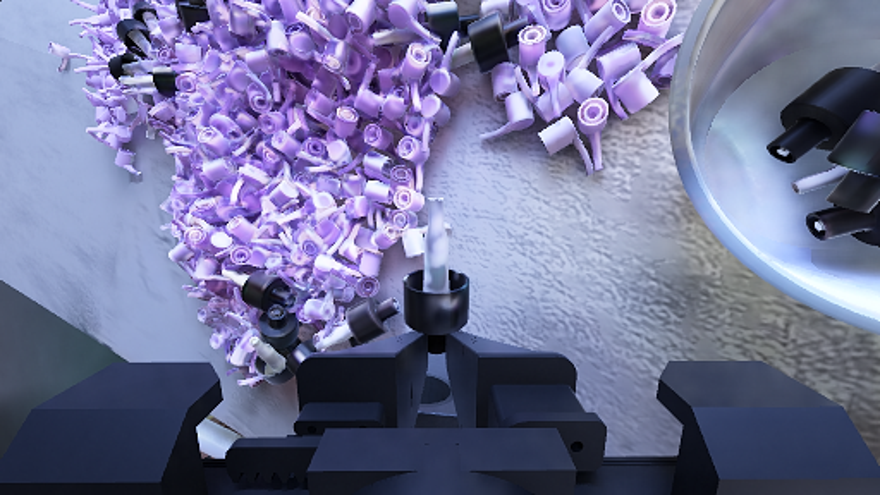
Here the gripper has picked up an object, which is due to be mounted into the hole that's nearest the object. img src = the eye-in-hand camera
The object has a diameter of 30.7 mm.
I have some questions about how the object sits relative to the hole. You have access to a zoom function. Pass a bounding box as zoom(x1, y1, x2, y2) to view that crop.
zoom(260, 45, 710, 495)
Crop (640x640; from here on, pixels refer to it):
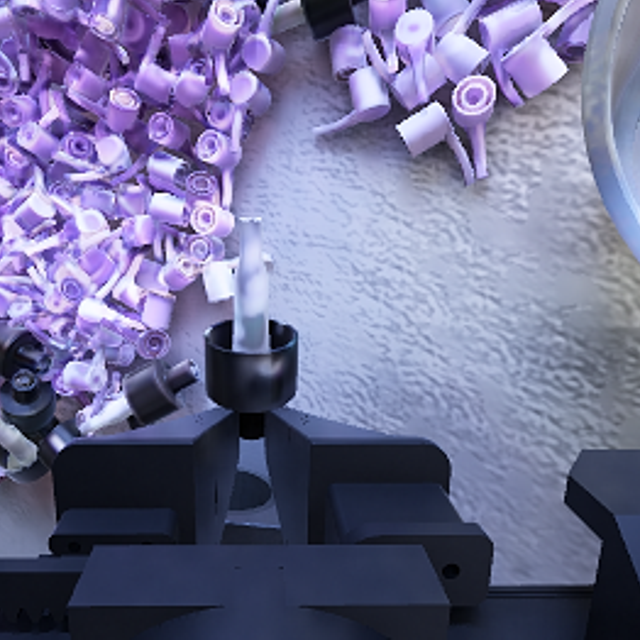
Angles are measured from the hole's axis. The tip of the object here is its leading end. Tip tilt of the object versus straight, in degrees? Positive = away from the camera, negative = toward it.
+14°
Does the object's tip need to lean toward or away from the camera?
It needs to lean toward the camera.
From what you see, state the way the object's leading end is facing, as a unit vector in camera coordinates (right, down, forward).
[0.00, 0.96, 0.29]
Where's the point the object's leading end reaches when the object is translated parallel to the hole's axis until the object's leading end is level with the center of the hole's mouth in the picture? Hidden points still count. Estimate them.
[242, 512]
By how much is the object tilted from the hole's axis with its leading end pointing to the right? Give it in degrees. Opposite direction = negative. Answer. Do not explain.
+6
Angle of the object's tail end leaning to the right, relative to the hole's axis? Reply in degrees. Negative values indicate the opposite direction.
-6
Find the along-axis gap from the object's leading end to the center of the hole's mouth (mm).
30 mm
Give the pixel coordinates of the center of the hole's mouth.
[231, 487]
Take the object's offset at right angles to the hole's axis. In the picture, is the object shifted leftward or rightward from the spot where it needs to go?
It's shifted rightward.
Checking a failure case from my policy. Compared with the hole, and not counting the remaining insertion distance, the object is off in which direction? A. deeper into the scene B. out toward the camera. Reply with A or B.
B
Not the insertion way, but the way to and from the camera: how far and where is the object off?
16 mm too close to the camera
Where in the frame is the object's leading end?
[251, 428]
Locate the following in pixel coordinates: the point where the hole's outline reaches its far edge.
[233, 469]
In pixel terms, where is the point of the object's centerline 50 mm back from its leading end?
[251, 289]
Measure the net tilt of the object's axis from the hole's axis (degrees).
15°
